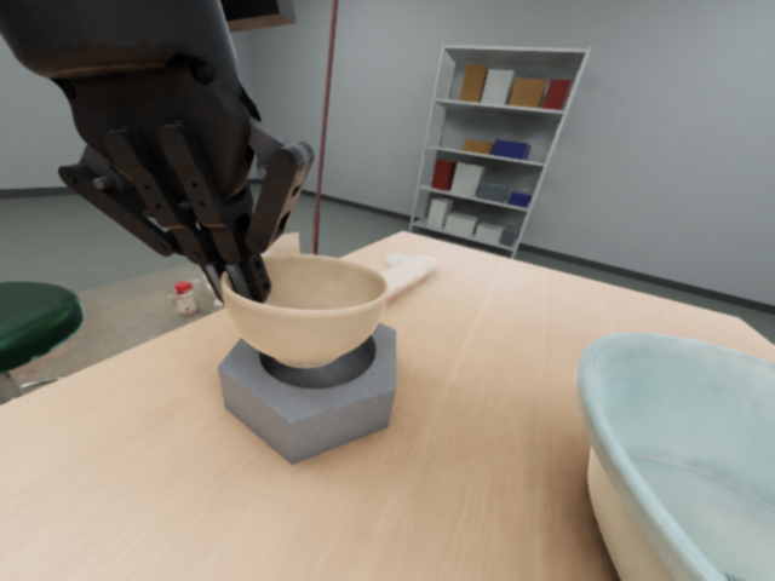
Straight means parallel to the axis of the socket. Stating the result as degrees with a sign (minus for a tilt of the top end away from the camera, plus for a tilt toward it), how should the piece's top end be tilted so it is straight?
+6°
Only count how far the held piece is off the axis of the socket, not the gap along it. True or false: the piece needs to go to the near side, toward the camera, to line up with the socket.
False
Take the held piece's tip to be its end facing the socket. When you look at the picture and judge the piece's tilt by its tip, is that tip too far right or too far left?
The tip is too far left.
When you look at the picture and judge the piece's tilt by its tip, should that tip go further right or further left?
The tip should go further right.
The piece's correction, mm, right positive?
8.7 mm
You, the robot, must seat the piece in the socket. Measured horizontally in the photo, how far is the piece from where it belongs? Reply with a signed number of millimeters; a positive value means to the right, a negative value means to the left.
-8.7 mm
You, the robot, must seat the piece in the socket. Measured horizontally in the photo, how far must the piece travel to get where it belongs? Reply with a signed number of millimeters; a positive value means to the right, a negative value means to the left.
+8.7 mm
